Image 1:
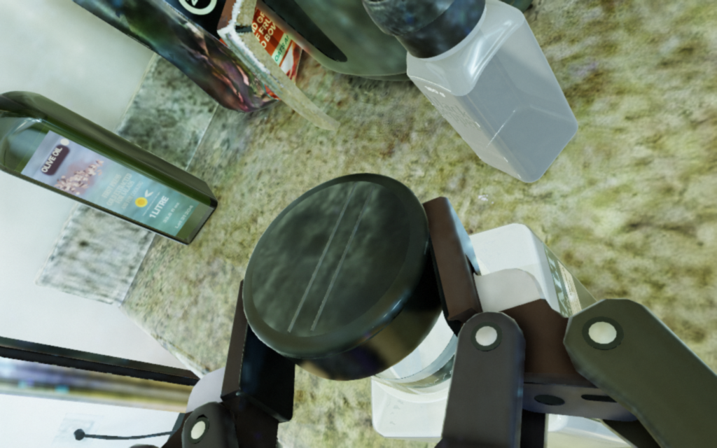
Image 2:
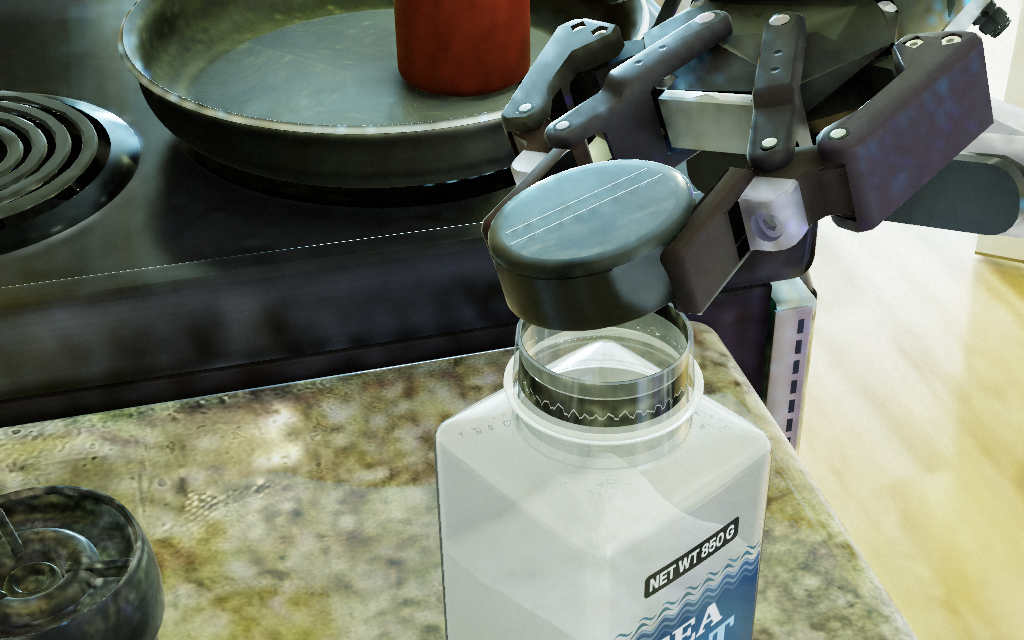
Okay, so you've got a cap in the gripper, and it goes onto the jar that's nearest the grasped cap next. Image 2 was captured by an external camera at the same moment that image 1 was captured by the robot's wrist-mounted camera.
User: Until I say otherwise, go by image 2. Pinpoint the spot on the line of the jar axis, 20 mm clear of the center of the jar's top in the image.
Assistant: [605, 270]
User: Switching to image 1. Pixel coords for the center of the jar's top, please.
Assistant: [395, 304]
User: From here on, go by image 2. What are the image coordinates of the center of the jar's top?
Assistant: [604, 332]
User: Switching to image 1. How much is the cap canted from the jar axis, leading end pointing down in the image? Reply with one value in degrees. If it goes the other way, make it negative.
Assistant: 14
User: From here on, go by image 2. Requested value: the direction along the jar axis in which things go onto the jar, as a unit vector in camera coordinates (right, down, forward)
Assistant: [0.02, 0.83, 0.56]
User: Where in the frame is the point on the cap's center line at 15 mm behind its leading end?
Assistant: [591, 224]
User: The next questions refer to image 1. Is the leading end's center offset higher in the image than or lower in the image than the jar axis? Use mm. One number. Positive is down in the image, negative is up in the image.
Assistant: 0
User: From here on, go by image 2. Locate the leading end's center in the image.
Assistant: [605, 272]
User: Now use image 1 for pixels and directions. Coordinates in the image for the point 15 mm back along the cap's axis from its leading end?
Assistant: [334, 260]
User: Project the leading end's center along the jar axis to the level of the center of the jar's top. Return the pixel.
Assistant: [396, 303]
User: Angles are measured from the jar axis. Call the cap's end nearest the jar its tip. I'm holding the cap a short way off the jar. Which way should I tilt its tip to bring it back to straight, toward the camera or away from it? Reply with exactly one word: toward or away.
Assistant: toward
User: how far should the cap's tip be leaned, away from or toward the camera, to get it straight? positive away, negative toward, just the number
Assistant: -4°
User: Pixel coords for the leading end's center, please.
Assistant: [359, 286]
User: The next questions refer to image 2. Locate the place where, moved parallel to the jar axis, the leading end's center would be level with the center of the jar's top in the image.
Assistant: [603, 332]
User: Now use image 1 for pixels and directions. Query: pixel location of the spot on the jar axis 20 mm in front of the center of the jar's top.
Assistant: [357, 286]
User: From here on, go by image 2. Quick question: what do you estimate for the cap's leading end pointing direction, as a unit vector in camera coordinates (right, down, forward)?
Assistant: [0.26, 0.81, 0.52]
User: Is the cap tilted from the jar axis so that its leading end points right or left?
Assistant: Right
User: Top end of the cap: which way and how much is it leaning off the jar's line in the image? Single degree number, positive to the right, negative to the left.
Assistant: -14°
